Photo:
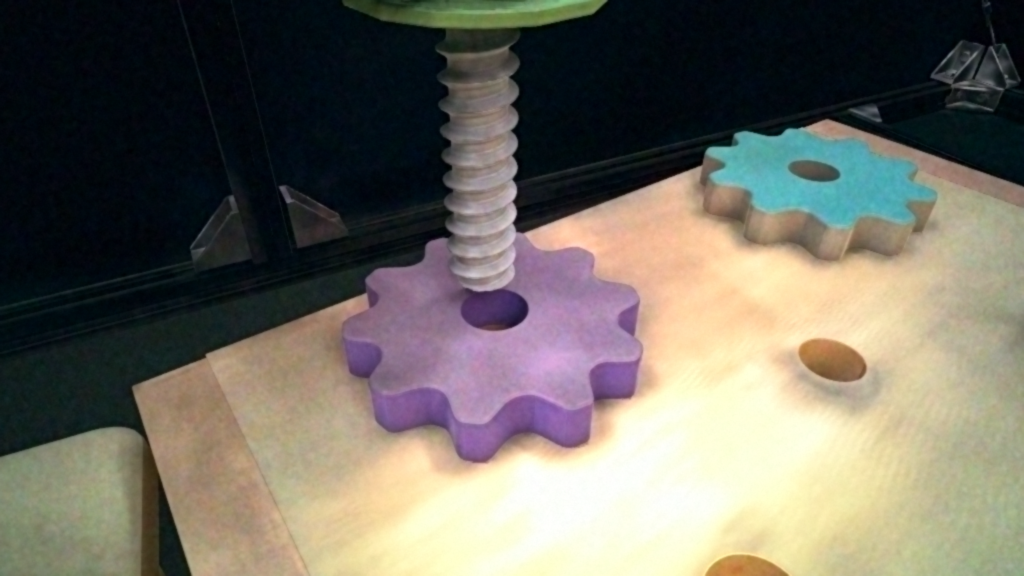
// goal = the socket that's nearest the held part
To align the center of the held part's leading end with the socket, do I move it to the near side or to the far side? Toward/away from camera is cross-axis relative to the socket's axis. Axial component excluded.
near side
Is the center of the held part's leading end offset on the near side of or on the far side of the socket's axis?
far side
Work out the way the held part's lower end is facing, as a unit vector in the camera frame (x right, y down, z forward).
[-0.01, 0.80, 0.60]
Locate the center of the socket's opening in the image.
[494, 308]
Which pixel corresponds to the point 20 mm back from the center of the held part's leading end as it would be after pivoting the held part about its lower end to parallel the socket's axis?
[481, 170]
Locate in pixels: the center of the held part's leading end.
[484, 274]
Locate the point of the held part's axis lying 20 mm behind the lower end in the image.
[482, 170]
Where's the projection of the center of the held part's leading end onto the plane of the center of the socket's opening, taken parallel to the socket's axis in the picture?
[485, 300]
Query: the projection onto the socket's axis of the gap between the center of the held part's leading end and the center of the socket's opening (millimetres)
5.8 mm
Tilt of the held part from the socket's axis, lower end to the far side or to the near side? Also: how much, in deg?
0 degrees
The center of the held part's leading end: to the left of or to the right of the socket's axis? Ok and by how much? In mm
left, 1.6 mm
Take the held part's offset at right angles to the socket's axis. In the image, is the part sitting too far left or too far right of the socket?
Left
